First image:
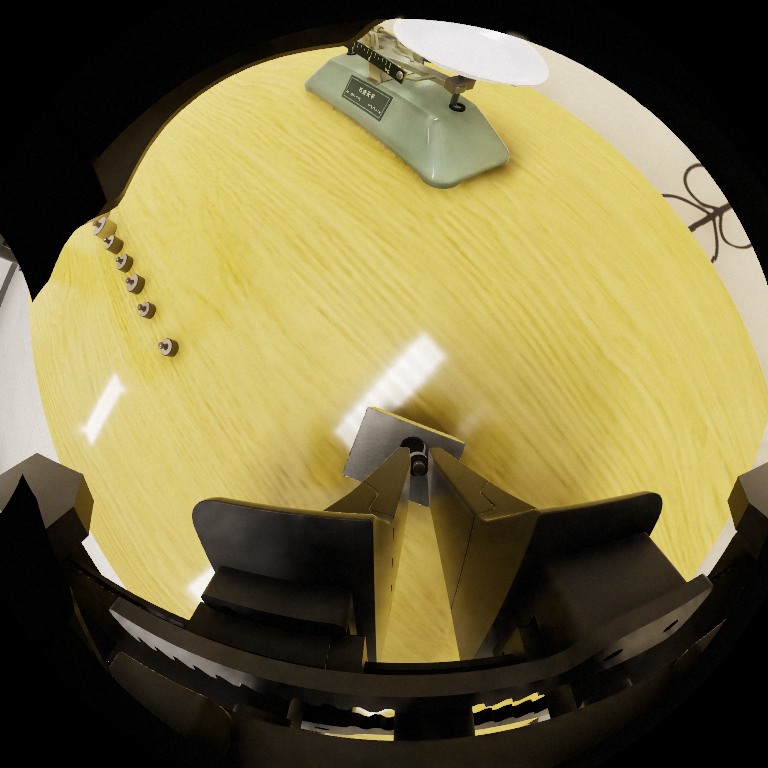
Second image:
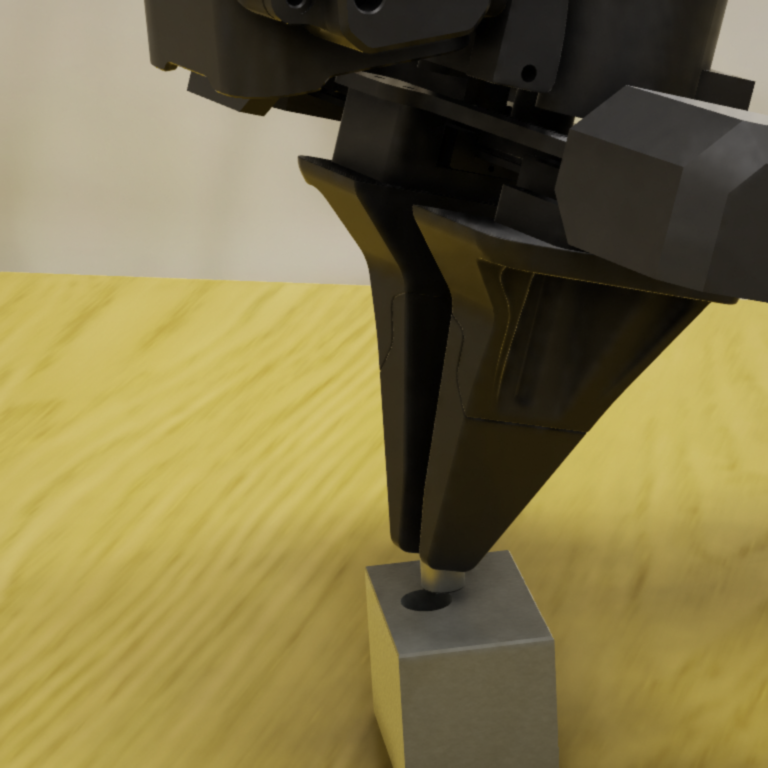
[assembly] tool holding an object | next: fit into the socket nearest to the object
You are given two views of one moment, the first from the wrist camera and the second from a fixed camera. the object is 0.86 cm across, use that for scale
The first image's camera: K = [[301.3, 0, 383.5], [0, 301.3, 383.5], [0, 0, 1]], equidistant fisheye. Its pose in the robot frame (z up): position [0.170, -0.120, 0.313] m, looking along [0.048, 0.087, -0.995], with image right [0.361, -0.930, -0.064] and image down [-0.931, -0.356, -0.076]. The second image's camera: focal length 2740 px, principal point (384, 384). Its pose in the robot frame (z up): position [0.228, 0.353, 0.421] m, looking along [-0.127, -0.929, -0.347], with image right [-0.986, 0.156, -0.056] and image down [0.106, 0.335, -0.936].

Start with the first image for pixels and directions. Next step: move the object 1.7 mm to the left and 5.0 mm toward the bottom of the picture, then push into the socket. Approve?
No. That move goes the wrong way. Move the object 1.7 mm to the left and 5.0 mm toward the top of the picture. Then guide it straight in.
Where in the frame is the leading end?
(417, 462)
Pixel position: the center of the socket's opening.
(412, 449)
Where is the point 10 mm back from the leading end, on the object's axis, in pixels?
(418, 467)
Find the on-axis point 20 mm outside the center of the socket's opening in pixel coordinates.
(414, 457)
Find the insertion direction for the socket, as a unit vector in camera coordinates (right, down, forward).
[0.06, 0.08, 1.00]
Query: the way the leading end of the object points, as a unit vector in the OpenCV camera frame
[0.04, 0.06, 1.00]
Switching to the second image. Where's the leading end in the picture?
(443, 585)
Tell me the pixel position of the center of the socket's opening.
(426, 600)
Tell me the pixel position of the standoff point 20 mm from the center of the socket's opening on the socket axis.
(421, 505)
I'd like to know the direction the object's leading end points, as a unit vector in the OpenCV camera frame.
[0.05, 0.95, 0.32]
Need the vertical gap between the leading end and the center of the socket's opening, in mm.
1.1 mm
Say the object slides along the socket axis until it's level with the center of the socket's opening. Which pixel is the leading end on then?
(443, 590)
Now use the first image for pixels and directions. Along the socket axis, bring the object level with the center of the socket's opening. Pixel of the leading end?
(416, 461)
